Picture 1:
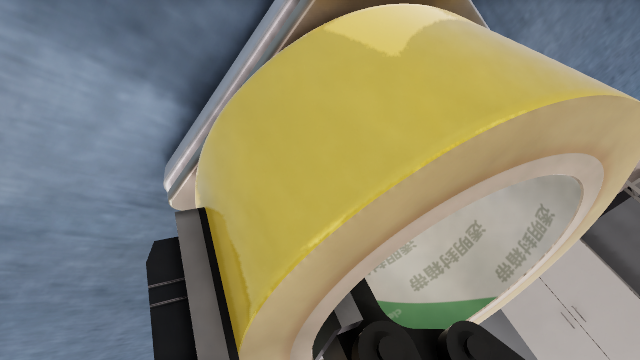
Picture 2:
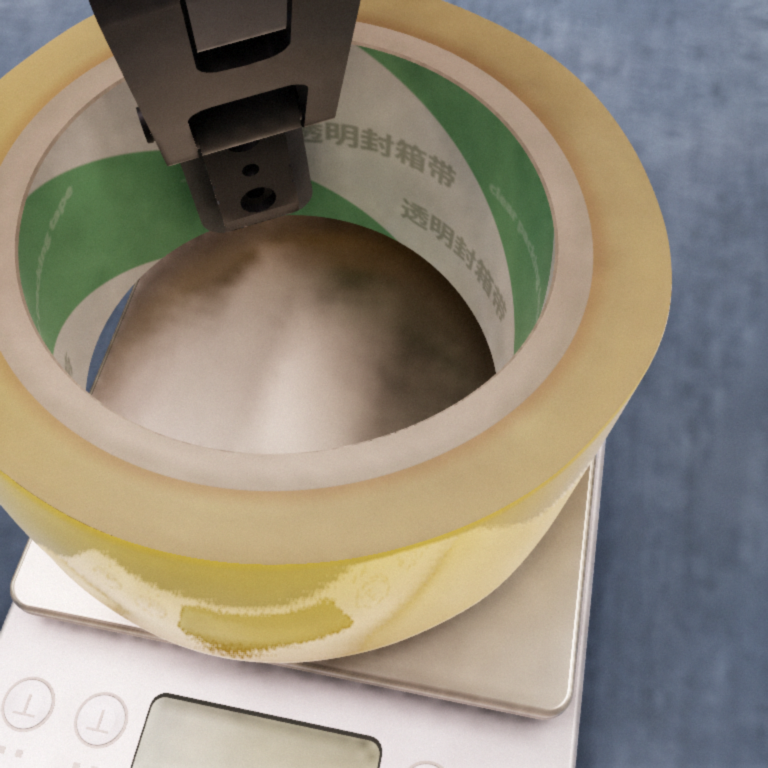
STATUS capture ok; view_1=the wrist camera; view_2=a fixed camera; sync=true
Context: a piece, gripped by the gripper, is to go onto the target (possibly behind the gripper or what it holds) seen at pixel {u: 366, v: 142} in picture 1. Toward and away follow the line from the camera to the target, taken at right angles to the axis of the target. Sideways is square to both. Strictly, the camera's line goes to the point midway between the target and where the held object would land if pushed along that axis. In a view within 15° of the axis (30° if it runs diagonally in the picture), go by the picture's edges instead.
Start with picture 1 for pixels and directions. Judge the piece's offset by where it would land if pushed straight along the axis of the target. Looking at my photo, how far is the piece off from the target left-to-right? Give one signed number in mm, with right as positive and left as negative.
-7.3 mm
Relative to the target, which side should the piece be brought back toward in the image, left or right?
Right
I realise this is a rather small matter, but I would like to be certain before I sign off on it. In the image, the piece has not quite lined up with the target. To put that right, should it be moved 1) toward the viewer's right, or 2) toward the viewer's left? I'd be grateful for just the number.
1
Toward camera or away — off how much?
1.2 mm away from the camera.
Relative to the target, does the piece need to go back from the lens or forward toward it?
Forward toward the lens, 1.2 mm.
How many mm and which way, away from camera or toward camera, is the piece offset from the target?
1.2 mm away from the camera.
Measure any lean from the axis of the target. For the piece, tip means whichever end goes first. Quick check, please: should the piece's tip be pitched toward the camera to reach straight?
Yes
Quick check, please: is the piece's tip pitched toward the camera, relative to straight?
No
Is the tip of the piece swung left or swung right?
It's swung left.
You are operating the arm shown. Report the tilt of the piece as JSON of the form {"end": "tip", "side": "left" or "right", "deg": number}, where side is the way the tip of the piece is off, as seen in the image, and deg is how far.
{"end": "tip", "side": "left", "deg": 4}
